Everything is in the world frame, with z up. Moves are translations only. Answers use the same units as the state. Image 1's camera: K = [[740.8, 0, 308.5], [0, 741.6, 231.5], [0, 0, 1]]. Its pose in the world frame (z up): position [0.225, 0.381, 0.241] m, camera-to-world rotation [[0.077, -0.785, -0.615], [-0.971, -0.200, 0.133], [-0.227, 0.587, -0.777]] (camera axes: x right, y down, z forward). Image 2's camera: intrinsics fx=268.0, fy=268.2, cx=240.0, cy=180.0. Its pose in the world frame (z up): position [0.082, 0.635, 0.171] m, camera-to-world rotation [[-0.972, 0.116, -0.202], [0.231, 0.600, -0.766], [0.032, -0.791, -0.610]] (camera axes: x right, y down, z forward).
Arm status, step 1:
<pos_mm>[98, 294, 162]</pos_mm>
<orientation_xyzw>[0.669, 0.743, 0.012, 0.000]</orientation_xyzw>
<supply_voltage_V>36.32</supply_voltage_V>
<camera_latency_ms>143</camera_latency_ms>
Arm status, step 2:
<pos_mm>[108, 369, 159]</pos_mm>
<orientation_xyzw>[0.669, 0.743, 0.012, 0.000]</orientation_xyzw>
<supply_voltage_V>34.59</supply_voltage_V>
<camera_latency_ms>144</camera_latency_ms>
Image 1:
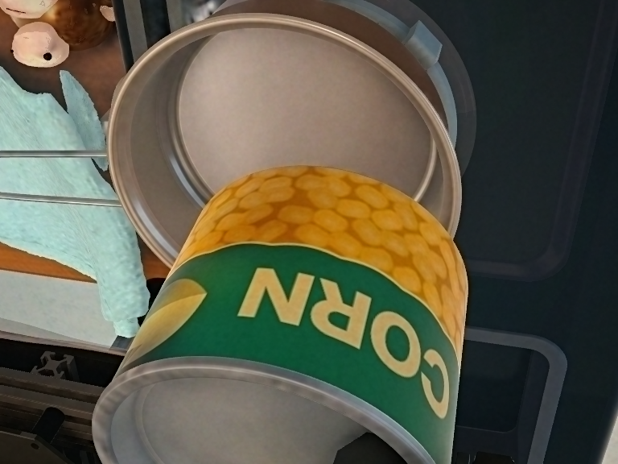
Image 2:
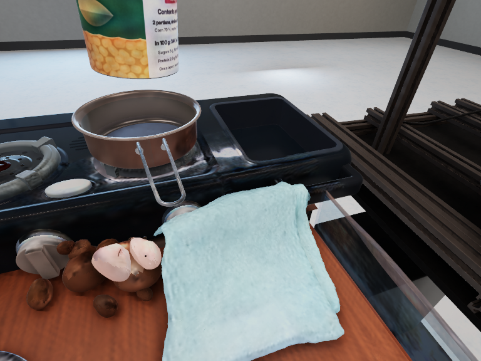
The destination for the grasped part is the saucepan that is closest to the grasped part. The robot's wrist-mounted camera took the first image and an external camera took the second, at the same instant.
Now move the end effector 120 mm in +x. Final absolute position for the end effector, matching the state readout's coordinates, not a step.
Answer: [228, 369, 159]
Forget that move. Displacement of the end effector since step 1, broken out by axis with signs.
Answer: [10, 75, -3]
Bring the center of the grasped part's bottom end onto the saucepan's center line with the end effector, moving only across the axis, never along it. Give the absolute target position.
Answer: [109, 389, 159]
